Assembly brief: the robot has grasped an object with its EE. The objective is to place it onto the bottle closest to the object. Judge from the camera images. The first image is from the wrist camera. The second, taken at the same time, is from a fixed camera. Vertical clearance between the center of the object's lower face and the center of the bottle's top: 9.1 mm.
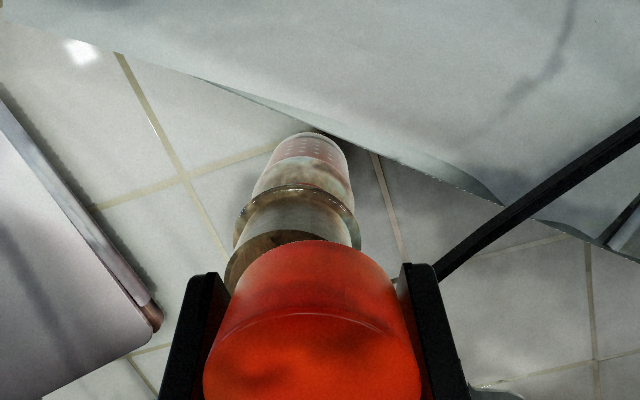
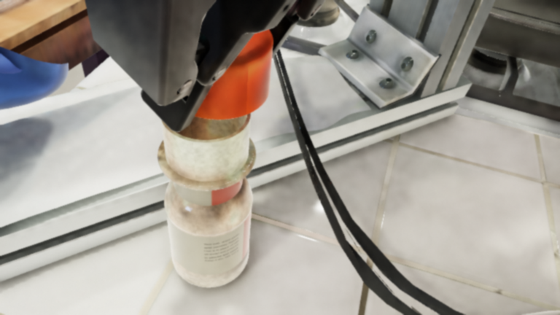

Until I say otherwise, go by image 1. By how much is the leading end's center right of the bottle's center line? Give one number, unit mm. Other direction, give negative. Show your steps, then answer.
Leading end at (315, 311), bottle at (290, 288)
Gap along the axis ≈ 9.1 mm
Pushed straight on, it lands at (316, 289)
Its miss has a component of 26.0 px right
Scale that way ≈ 3.52 px/mm
Offset = 26.0 / 3.52 = 7.4 mm
Final answer: 7.4
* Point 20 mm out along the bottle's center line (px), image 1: (281, 342)
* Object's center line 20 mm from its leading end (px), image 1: (312, 377)
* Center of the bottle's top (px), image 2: (206, 112)
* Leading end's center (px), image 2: (218, 87)
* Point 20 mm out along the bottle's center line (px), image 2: (204, 72)
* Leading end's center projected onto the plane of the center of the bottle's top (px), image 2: (218, 104)

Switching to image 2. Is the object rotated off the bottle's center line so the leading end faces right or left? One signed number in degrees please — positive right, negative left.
0

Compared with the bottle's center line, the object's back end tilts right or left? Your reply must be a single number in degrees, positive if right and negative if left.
0
